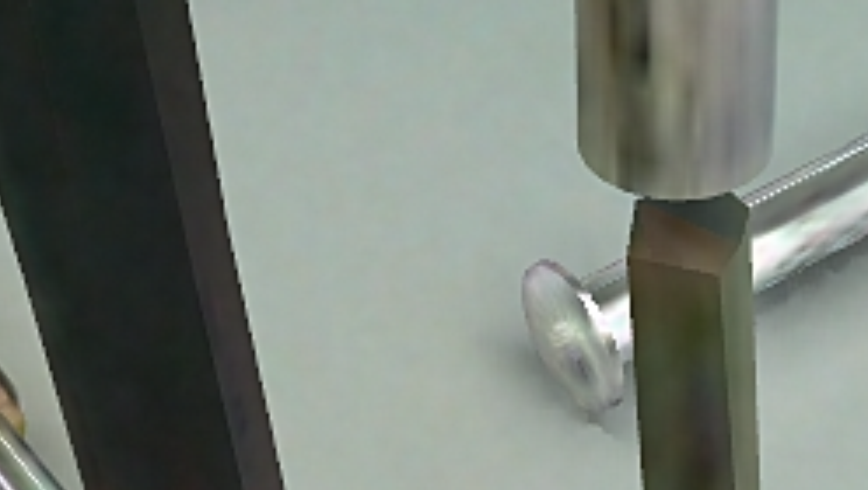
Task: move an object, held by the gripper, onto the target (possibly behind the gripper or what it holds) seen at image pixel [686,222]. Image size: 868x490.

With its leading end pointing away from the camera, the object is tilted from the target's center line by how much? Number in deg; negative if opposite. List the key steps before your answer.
Leading end at (676, 141)
10 mm back along its center line: (678, 2)
If it were straight, that would be at (664, 16)
The difference has a component of 13.9 px away from the camera
At about 10.96 px/mm, that's 13.9 / 10.96 = 1.3 mm
Its top leans asin(1.3 / 10) = 7° that way, so its leading end points toward the camera
=> -7
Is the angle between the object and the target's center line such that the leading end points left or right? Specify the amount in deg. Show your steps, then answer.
Leading end at (676, 141)
10 mm back along its center line: (678, 2)
If it were straight, that would be at (664, 16)
The difference has a component of 15.2 px right
At about 16.62 px/mm, that's 15.2 / 16.62 = 0.9 mm
Its top leans asin(0.9 / 10) = 5° that way, so its leading end points left
=> Left, 5 degrees
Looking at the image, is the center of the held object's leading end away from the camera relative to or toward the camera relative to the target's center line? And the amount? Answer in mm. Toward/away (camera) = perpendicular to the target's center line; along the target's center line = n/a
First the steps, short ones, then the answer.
Leading end at (676, 141), target at (686, 222)
Gap along the axis ≈ 7.4 mm
Pushed straight on, it lands at (684, 228)
Its miss has a component of 5.7 px toward the camera
Scale that way ≈ 10.85 px/mm
Offset = 5.7 / 10.85 = 0.5 mm
=> Toward, 0.5 mm
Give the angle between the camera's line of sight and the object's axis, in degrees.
55 degrees
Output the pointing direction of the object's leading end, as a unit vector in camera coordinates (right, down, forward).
[-0.03, 0.70, 0.72]
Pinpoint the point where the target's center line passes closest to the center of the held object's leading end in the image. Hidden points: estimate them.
(678, 135)
